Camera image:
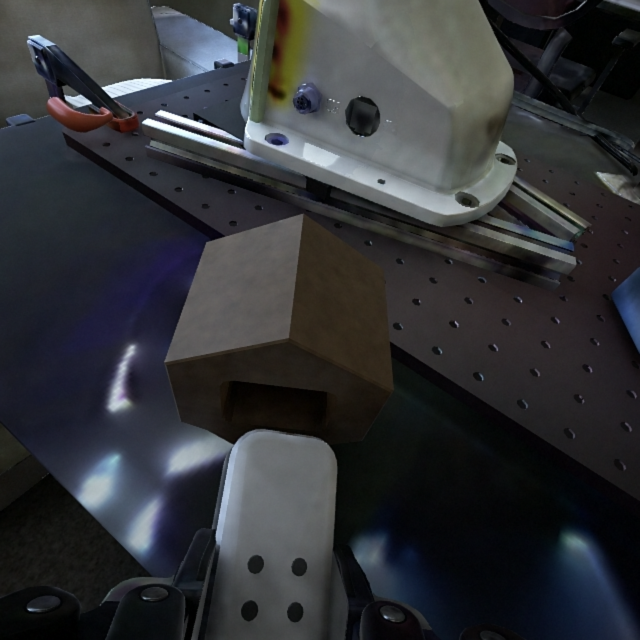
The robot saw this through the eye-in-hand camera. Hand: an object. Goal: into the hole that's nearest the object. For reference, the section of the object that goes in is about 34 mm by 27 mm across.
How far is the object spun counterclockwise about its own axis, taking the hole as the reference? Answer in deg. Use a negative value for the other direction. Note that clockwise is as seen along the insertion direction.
-10
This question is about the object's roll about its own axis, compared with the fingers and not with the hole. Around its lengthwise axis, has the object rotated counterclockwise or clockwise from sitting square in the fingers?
clockwise
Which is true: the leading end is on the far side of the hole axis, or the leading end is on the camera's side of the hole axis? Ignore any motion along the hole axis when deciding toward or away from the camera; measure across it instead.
far side
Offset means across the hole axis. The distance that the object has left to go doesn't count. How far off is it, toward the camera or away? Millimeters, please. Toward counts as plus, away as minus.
-6.2 mm
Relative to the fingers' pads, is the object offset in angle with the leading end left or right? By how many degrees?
left, 1°
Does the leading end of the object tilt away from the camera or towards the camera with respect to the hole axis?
towards
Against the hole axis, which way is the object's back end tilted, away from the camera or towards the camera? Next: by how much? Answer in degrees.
away, 11°
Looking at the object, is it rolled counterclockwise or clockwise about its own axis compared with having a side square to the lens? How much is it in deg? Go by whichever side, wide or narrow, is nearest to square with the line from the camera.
clockwise, 12°
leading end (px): (282, 438)
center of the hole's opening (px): (276, 408)
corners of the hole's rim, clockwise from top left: (219, 378), (340, 393), (324, 432), (222, 421)
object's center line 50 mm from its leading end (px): (260, 619)
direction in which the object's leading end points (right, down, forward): [0.08, -0.88, 0.47]
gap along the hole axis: 7.6 mm
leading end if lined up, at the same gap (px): (274, 429)
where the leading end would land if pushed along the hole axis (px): (284, 417)
